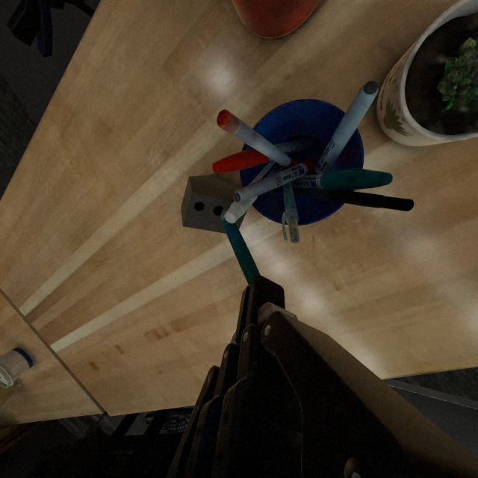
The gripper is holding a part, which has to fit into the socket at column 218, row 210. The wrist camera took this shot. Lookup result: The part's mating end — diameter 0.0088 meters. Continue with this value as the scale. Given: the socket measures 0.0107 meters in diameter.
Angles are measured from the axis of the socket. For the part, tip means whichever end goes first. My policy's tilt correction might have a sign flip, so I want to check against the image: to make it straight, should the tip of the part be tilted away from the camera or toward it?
The tip should be tilted away from the camera.

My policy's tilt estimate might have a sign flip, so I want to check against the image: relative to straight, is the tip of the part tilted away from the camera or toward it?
The tip is tilted toward the camera.

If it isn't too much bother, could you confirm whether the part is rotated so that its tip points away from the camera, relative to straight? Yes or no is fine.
No

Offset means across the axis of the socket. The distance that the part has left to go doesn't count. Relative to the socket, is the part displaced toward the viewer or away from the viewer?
Toward the viewer

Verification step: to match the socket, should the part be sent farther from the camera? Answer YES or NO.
YES

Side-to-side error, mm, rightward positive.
3.8 mm
